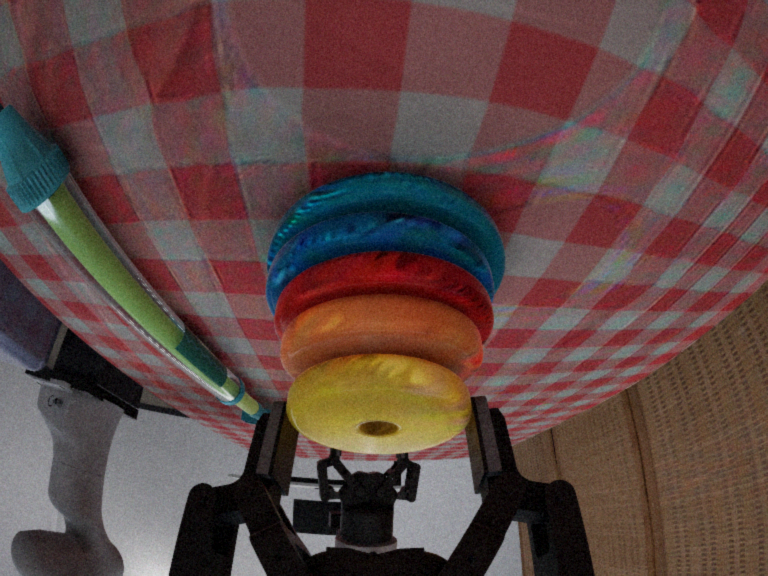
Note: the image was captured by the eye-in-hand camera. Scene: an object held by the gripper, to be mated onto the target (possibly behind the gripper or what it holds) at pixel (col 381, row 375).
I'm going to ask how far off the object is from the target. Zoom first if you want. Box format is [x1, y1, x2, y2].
[270, 190, 600, 520]
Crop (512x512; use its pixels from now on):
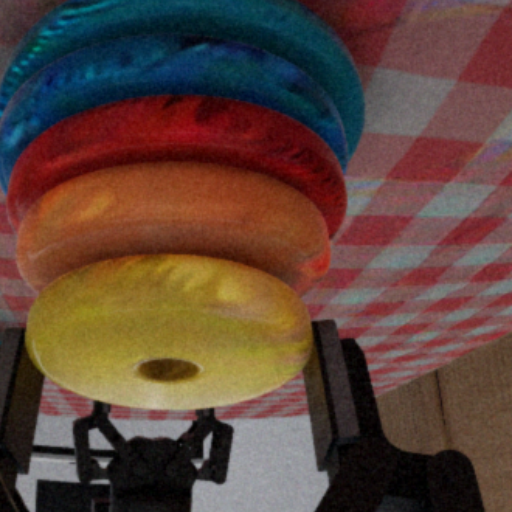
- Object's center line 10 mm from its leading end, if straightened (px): (169,359)
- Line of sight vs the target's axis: 70°
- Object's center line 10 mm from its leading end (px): (168,357)
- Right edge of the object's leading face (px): (300,322)
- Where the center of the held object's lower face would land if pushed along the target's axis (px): (169,295)
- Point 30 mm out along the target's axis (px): (173,395)
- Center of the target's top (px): (173,288)

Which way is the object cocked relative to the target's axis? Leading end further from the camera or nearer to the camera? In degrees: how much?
10° further

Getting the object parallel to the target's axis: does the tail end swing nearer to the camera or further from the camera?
Further
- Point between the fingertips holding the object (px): (169,338)

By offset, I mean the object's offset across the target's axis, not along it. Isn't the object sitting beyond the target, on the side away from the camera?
Yes

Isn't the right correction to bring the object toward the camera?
Yes
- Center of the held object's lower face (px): (169,324)
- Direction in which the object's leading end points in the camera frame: [0.00, -0.70, 0.71]
